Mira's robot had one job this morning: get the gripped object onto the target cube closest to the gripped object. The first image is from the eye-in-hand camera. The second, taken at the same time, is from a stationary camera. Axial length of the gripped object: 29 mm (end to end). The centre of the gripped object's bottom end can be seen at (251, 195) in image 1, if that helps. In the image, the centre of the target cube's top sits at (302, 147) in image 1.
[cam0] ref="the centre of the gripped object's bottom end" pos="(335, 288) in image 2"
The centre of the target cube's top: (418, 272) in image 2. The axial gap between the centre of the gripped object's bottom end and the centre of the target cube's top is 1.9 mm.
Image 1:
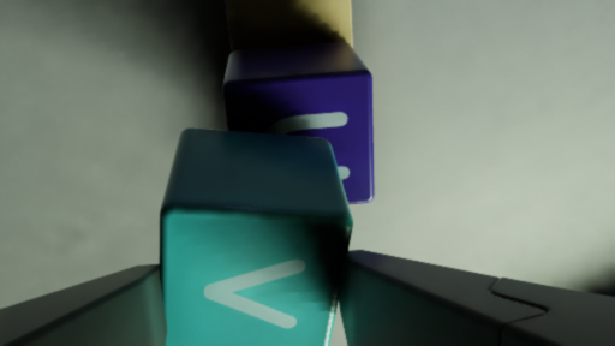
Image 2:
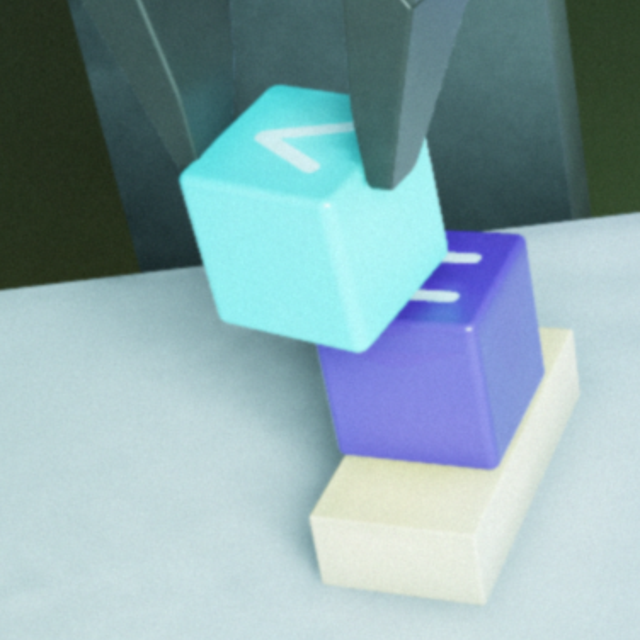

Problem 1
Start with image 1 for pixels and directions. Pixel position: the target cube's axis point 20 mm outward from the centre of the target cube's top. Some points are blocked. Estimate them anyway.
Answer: (310, 190)
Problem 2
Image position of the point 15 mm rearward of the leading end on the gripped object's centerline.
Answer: (251, 237)
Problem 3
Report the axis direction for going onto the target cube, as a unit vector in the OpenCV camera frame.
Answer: [-0.08, -0.41, 0.91]
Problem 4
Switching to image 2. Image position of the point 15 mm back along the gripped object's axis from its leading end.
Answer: (316, 214)
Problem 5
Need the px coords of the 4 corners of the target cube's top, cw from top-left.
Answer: (367, 222), (528, 230), (474, 327), (304, 315)
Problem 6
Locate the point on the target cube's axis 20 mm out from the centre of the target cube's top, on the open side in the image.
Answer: (399, 168)
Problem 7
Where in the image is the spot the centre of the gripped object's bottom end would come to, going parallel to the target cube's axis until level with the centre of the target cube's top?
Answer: (337, 297)
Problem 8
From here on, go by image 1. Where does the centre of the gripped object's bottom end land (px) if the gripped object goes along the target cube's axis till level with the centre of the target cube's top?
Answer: (251, 191)
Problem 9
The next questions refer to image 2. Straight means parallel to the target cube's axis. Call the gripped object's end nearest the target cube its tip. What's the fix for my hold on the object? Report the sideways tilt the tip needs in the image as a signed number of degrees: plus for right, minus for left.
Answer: -2°
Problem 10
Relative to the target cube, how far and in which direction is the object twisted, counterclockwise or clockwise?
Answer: It's twisted 11° clockwise.
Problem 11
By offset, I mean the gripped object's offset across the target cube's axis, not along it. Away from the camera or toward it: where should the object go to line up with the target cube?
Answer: Away from it
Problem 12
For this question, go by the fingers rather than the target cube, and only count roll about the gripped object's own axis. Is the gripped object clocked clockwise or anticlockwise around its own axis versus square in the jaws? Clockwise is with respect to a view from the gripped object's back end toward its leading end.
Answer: clockwise
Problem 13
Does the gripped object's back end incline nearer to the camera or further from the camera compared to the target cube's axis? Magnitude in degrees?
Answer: nearer, 4°
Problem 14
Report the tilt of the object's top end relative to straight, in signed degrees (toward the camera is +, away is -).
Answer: +4°
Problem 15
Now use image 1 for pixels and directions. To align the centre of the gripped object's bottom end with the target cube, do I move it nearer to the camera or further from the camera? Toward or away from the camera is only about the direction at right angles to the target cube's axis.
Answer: nearer
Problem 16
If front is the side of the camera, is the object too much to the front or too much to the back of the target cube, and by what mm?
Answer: Too much to the back, 9.0 mm.
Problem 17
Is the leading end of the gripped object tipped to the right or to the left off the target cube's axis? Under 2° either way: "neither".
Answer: neither
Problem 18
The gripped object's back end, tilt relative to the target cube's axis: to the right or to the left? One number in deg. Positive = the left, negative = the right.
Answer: 0
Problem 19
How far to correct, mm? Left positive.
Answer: -11.0 mm
